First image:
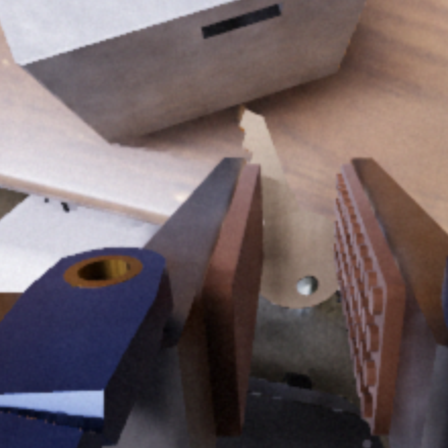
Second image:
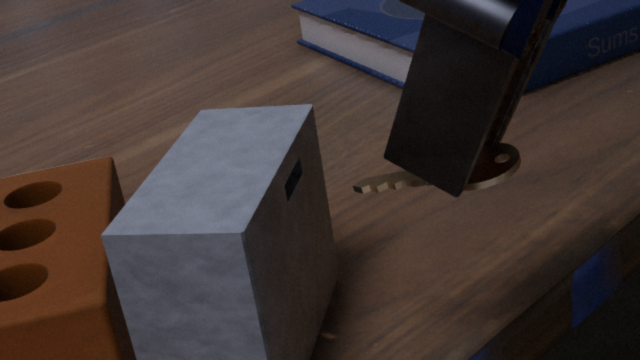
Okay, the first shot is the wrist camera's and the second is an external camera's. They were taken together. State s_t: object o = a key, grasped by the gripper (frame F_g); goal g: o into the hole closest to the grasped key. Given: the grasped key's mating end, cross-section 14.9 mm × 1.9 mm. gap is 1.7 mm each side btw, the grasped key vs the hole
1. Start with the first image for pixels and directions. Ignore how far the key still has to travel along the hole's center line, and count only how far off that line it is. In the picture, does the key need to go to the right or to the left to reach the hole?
It needs to go to the right.
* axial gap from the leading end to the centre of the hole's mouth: 18.2 mm
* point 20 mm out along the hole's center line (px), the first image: (273, 110)
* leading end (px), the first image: (246, 110)
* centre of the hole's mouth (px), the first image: (242, 21)
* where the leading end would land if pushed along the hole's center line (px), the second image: (289, 189)
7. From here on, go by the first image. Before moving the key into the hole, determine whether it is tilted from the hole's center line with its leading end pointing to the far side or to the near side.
far side
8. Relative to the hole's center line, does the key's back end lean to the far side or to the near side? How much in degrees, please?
10° to the near side
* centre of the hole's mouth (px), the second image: (293, 178)
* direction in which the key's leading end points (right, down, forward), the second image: [-0.93, 0.17, 0.34]
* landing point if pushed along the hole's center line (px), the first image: (218, 29)
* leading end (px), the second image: (353, 188)
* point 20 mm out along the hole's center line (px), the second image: (363, 176)
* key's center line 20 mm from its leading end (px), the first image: (275, 194)
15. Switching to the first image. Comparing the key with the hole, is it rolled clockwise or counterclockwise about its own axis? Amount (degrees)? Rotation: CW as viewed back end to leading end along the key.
1° counterclockwise
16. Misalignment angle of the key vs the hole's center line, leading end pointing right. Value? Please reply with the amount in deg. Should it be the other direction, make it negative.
0
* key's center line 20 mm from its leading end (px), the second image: (424, 175)
